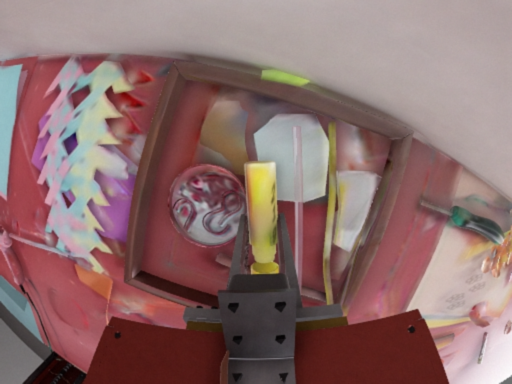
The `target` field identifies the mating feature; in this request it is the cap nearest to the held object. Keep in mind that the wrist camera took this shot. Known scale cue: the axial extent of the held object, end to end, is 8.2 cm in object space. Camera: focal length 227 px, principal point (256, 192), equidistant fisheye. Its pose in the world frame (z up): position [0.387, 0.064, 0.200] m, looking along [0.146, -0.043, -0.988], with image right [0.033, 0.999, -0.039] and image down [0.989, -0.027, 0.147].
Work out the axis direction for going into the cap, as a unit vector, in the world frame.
[1.00, 0.00, -0.02]

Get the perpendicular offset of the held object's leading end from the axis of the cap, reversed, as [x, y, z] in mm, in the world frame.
[0.0, 0.0, 1.7]

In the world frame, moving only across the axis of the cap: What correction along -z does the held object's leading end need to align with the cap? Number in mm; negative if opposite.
-1.7

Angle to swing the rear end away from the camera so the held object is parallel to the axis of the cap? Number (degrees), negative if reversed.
+1

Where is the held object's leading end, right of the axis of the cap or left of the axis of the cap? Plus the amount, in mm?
0.0 mm

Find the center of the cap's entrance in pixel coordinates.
(264, 266)

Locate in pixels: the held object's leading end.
(264, 258)

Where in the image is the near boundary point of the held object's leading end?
(264, 263)

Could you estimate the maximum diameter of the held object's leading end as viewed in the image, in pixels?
20 px

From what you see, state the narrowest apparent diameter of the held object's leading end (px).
9 px

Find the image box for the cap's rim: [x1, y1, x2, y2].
[252, 261, 276, 272]

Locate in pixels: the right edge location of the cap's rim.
(276, 266)

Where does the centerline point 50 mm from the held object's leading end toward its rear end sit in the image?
(261, 202)

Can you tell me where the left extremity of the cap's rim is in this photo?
(252, 266)

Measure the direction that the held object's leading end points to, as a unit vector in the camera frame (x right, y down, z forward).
[0.06, 0.98, 0.19]

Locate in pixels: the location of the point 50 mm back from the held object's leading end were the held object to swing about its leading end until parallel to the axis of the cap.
(263, 202)

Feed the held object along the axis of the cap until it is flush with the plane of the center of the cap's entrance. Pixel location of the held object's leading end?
(264, 265)
